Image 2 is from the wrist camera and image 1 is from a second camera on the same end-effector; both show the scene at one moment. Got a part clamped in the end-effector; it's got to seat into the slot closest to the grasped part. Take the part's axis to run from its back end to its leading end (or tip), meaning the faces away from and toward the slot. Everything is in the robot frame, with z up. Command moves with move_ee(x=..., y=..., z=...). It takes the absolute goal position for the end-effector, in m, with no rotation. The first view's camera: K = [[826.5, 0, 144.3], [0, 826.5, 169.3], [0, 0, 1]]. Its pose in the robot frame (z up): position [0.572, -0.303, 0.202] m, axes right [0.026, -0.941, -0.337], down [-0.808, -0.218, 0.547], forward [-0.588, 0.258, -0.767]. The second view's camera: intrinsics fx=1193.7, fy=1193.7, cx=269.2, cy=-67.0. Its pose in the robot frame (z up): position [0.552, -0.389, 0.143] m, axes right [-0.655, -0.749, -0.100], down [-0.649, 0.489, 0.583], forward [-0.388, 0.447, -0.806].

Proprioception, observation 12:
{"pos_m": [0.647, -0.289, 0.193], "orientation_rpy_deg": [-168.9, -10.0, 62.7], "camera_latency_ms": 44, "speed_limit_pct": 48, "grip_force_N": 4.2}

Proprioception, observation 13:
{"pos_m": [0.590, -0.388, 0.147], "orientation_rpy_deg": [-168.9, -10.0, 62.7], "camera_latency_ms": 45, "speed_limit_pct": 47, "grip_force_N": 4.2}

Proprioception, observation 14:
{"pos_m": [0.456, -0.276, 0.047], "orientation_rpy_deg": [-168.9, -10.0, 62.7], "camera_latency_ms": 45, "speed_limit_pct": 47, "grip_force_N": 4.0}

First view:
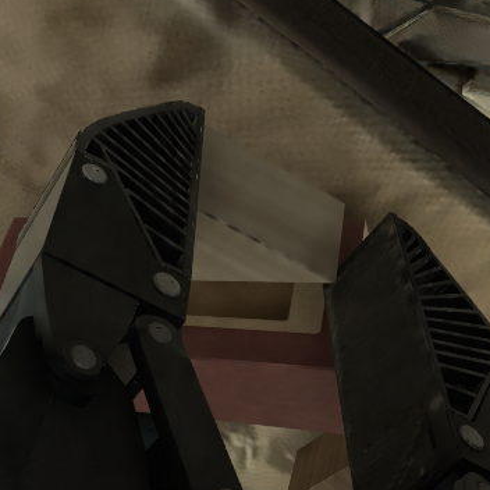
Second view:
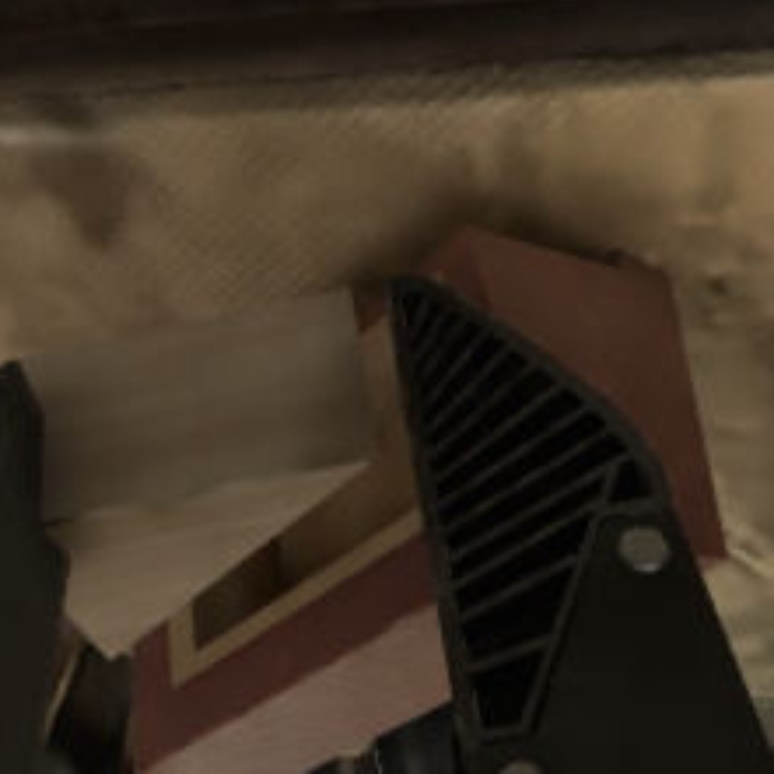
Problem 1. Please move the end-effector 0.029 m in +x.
move_ee(x=0.485, y=-0.276, z=0.047)

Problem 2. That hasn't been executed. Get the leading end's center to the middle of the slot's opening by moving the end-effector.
move_ee(x=0.428, y=-0.265, z=0.031)

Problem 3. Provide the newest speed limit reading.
47%
